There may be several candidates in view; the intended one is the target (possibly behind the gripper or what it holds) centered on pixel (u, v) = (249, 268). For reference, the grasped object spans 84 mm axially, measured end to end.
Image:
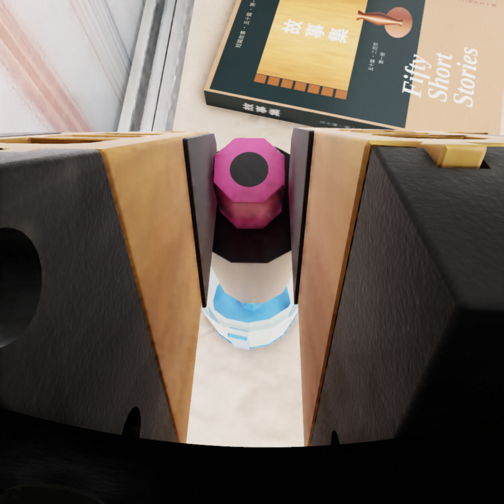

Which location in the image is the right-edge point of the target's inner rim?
(303, 264)
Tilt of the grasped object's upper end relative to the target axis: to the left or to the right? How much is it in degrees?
0°
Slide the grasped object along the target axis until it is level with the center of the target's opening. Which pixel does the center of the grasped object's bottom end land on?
(253, 266)
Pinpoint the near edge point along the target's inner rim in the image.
(252, 322)
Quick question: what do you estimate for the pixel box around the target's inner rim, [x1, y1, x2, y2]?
[194, 218, 302, 322]
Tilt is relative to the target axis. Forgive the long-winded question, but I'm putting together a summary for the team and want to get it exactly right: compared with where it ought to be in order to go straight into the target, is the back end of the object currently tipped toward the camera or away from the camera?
Toward
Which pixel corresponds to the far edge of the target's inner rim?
(246, 218)
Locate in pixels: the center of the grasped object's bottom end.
(253, 264)
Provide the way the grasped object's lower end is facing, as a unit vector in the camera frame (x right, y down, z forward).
[0.02, 0.27, 0.96]
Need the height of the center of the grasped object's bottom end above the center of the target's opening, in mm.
3.2 mm
